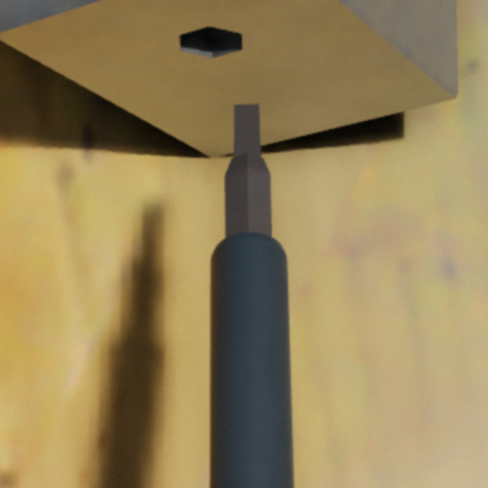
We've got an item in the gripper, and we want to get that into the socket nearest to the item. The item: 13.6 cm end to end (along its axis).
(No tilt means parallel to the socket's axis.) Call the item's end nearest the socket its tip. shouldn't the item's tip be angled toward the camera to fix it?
yes
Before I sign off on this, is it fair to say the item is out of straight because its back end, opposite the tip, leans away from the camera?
No
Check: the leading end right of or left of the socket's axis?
right
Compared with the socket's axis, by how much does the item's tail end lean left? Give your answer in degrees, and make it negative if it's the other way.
0
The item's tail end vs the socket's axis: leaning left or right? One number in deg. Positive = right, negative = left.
0
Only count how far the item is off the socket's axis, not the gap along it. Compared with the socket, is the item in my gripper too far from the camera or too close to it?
It's too close to the camera.
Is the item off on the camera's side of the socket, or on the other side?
the camera's side
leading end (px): (246, 105)
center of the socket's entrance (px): (210, 42)
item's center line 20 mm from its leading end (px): (249, 275)
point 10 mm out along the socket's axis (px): (212, 142)
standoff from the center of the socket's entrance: 0.75 cm
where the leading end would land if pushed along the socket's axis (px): (245, 29)
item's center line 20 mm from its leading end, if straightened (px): (250, 309)
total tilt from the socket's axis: 21°
